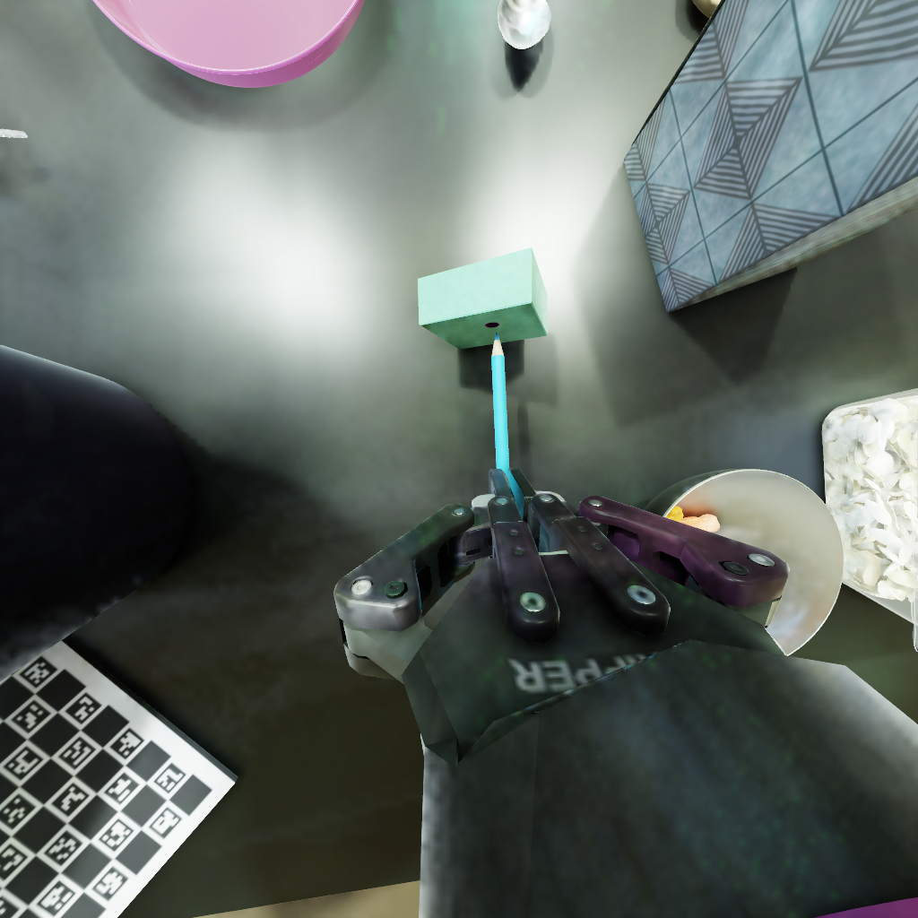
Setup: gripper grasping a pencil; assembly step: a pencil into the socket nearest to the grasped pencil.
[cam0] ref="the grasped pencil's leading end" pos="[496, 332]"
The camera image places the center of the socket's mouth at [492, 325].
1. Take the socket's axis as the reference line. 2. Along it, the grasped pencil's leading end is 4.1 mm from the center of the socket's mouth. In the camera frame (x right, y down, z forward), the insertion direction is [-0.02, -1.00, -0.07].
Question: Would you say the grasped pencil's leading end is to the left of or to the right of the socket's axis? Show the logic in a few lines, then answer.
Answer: Leading end at [496, 332], socket at [492, 325]
Gap along the axis ≈ 4.1 mm
Pushed straight in, it lands at [496, 324]
Its miss has a component of 4.4 px to the right
Scale that way ≈ 1.75 px/mm
Offset = 4.4 / 1.75 = 2.5 mm
Answer: right
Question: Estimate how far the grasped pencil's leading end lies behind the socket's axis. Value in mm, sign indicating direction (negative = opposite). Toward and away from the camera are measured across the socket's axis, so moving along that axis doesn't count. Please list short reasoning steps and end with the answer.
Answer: Leading end at [496, 332], socket at [492, 325]
Gap along the axis ≈ 4.1 mm
Pushed straight in, it lands at [496, 324]
Its miss has a component of 0.0 px toward the viewer
Scale that way ≈ 0.64 px/mm
Offset = 0.0 / 0.64 = 0.0 mm
Answer: 0.0
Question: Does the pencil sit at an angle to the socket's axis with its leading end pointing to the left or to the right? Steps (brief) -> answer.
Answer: Leading end at [496, 332]
50 mm back along its center line: [500, 418]
If it were straight, that would be at [497, 419]
The difference has a component of 3.0 px to the right
At about 1.74 px/mm, that's 3.0 / 1.74 = 1.7 mm
Its back end leans asin(1.7 / 50) = 2° that way, so its leading end points to the left
Answer: left
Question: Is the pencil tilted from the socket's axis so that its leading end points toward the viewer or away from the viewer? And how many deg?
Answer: away, 5 deg
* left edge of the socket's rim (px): [485, 325]
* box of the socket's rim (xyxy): [485, 322, 499, 327]
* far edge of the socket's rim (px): [492, 327]
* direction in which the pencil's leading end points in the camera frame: [-0.04, -1.00, 0.02]
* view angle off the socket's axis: 70 deg
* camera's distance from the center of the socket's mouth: 19.0 cm
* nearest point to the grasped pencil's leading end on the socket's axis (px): [492, 332]
